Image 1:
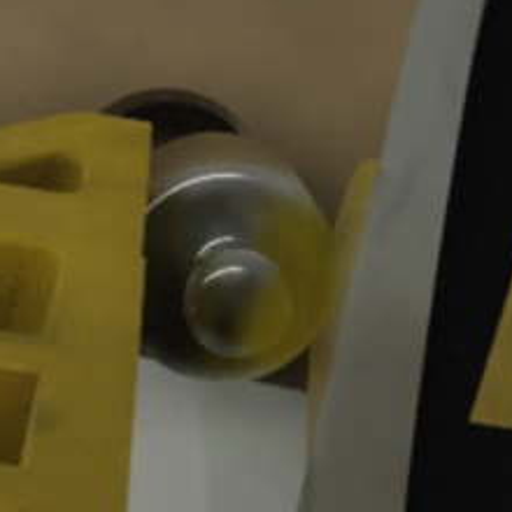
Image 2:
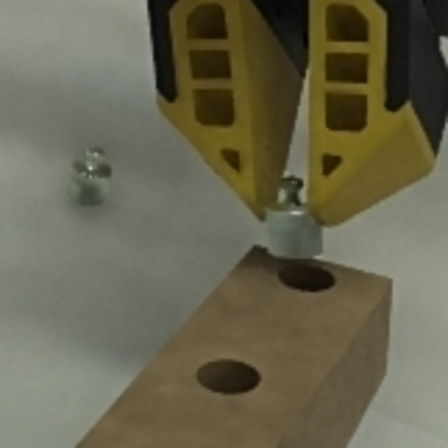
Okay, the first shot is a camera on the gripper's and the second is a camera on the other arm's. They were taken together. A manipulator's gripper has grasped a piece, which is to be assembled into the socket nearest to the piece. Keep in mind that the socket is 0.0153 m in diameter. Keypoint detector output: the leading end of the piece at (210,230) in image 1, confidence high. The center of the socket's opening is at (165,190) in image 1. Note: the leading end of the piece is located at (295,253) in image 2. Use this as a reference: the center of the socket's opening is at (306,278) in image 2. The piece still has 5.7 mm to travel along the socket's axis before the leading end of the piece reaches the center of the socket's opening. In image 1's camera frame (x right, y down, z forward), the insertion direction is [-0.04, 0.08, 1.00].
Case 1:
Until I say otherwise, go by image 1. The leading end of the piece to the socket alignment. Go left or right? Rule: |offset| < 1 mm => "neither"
Left

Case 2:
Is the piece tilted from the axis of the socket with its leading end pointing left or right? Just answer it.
Left

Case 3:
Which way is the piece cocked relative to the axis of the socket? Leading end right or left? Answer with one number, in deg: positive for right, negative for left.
-4.6

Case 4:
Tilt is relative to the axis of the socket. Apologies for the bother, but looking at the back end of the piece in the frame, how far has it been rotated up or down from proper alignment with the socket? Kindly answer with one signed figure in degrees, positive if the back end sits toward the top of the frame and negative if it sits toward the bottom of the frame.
-13.3°

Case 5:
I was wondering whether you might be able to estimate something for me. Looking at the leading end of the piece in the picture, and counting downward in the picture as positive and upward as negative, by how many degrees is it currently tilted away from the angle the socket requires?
-13.3°

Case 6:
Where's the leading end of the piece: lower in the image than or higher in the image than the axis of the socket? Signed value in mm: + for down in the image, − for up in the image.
3

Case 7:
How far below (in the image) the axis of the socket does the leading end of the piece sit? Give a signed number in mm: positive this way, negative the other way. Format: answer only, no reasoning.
3
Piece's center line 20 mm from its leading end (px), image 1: (237,305)
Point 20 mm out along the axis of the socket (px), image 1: (158,182)
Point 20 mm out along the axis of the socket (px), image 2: (307,212)
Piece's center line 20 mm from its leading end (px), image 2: (291,181)
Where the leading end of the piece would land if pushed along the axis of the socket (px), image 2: (295,271)
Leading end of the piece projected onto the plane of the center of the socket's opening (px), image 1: (210,230)
